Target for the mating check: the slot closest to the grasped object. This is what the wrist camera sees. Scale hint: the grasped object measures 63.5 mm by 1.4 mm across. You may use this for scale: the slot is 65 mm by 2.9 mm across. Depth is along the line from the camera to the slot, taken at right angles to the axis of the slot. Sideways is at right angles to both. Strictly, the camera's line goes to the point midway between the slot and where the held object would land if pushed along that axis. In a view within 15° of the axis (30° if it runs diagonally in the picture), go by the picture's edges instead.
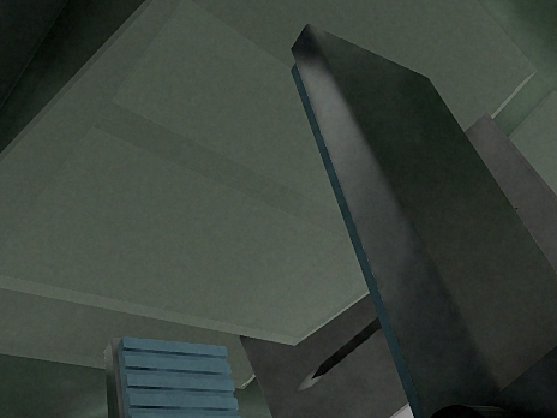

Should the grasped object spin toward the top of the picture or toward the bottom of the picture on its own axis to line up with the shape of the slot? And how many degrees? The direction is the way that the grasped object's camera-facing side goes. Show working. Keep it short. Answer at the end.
Across its leading end, its midline runs from (297, 343) to (488, 208)
Matched to the slot, that would run from (303, 357) to (479, 194)
So it's rolled about 8° toward the bottom of the picture
So: 8° up
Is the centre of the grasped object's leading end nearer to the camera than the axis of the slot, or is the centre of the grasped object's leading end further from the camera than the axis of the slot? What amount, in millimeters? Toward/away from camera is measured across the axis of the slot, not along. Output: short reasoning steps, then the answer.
Leading end at (387, 280), slot at (401, 304)
Gap along the axis ≈ 12.4 mm
Pushed straight in, it lands at (412, 294)
Its miss has a component of 4.9 px nearer to the camera
Scale that way ≈ 3.18 px/mm
Offset = 4.9 / 3.18 = 1.5 mm
So: 1.5 mm nearer
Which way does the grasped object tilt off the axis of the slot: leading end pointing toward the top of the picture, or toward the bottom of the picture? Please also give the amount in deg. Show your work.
Leading end at (387, 280)
50 mm back along its center line: (236, 224)
If it were straight, that would be at (246, 199)
The difference has a component of 25.8 px toward the bottom of the picture
At about 5.42 px/mm, that's 25.8 / 5.42 = 4.8 mm
Its tail end leans asin(4.8 / 50) = 6° that way, so its leading end points toward the top of the picture
So: 6° up
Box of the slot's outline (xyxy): [311, 223, 498, 379]
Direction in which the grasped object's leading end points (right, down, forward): [0.52, 0.20, 0.83]
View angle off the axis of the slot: 35°
